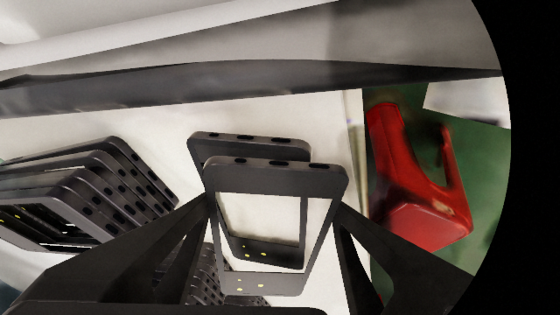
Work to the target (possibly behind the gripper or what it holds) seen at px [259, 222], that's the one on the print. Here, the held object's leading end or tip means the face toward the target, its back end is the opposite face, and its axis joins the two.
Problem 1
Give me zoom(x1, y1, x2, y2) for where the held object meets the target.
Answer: zoom(160, 20, 440, 300)
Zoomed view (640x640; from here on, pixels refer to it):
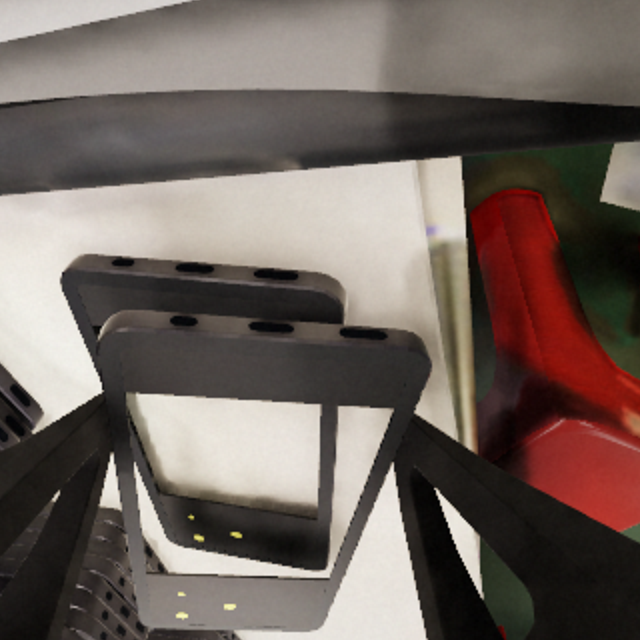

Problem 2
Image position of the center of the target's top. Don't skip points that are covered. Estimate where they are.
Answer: (226, 462)

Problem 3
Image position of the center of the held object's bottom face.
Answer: (245, 511)

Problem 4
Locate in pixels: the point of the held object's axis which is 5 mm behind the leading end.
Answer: (245, 525)

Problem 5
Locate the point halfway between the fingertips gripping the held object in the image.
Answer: (258, 420)

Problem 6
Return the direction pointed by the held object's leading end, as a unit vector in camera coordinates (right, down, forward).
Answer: [-0.01, -0.62, 0.78]

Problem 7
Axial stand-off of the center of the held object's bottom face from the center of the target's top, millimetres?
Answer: 15.6 mm

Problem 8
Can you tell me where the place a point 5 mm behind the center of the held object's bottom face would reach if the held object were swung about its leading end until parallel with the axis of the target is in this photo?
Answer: (242, 526)

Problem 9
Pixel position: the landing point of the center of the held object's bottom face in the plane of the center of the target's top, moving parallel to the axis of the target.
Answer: (256, 469)

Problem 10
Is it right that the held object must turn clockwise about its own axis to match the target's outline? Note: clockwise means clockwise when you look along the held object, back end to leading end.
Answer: No

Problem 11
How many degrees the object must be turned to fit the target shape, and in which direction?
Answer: 8° counterclockwise

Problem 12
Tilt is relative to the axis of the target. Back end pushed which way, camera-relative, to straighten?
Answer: Away from the camera.

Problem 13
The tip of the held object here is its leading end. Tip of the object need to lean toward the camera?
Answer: Yes

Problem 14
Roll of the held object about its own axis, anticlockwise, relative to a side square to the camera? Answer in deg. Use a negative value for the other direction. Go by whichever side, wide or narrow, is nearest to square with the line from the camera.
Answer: -3
